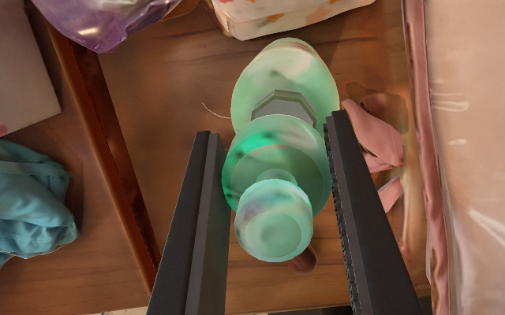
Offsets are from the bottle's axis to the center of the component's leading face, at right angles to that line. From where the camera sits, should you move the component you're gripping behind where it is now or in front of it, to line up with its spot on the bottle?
In front

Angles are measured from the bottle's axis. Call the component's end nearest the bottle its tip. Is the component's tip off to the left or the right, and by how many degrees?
The left, 2°

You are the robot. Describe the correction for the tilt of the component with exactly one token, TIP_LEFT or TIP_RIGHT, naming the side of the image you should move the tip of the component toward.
TIP_RIGHT

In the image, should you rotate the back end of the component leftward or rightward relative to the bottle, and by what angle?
Leftward, 2°

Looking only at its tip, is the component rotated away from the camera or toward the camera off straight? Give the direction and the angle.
Toward the camera, 5°
